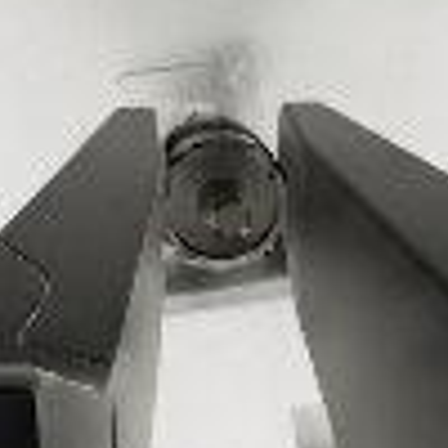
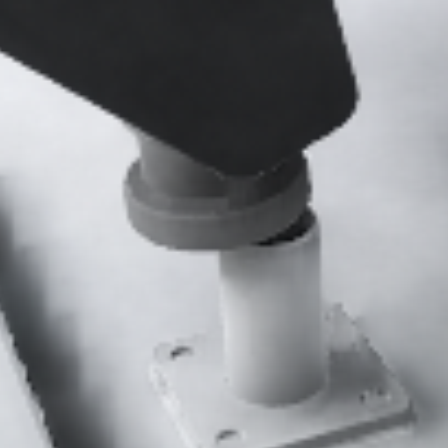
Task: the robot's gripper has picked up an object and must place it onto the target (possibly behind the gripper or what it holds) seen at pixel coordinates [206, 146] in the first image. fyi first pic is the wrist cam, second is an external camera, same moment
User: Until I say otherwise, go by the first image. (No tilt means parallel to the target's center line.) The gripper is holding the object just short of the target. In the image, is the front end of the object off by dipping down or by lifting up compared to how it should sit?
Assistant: up

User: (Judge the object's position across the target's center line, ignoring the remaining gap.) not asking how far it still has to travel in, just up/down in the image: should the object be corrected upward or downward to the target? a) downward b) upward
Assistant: b

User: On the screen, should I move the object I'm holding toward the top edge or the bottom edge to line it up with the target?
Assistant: top

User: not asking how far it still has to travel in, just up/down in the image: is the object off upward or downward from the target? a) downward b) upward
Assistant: a
